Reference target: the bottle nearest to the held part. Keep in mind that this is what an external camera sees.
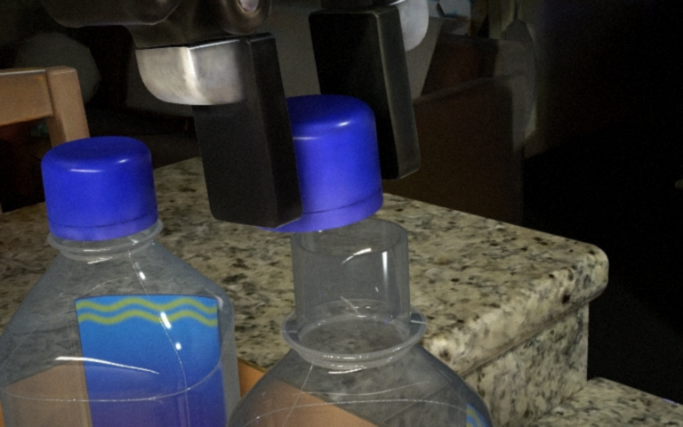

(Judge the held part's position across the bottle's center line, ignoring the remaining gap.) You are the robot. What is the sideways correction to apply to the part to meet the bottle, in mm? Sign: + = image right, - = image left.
+7.4 mm
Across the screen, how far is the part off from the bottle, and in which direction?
7.4 mm to the left
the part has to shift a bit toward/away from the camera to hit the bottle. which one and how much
toward, 4.0 mm
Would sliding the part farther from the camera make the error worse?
Yes
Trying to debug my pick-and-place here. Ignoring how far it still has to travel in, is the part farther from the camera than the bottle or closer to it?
Farther
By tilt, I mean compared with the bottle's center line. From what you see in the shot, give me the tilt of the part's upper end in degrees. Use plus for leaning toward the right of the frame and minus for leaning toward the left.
-3°
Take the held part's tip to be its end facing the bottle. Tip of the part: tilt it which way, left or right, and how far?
3° to the left
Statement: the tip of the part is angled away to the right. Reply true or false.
true
